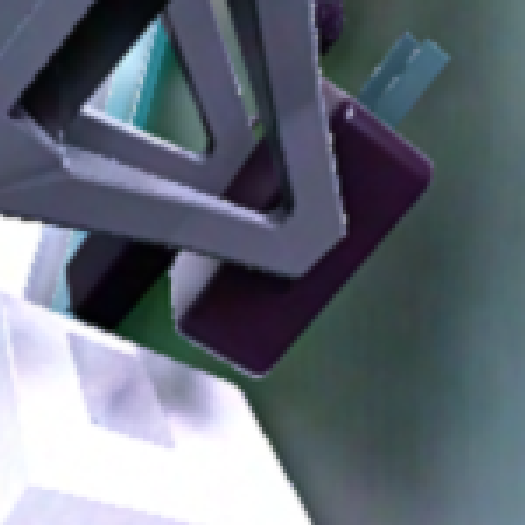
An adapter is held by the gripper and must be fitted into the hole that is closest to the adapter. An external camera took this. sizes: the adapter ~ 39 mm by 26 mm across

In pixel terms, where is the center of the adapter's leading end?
(210, 326)

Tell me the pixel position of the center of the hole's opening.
(120, 388)

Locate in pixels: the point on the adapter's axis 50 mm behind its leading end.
(341, 156)

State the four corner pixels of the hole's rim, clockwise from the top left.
(65, 329), (142, 359), (179, 451), (91, 424)

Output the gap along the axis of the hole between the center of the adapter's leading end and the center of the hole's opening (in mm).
27.4 mm

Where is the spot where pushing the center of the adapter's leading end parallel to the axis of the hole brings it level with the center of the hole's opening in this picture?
(152, 401)

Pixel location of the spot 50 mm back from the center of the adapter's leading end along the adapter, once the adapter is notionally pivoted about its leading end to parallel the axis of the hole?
(340, 155)

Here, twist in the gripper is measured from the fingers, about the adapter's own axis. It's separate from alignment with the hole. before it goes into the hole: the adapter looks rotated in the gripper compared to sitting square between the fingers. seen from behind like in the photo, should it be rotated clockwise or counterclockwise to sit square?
counterclockwise

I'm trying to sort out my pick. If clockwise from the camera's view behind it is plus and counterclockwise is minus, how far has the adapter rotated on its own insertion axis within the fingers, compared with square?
12°

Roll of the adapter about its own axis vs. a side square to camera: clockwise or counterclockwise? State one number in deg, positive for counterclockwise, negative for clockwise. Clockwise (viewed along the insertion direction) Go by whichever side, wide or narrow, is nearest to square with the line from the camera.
20

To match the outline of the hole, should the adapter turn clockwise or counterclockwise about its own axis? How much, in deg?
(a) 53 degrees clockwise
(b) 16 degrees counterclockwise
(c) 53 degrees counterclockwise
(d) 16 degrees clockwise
b

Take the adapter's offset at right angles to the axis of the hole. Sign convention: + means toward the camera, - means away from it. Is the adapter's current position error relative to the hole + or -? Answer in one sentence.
The error is -.
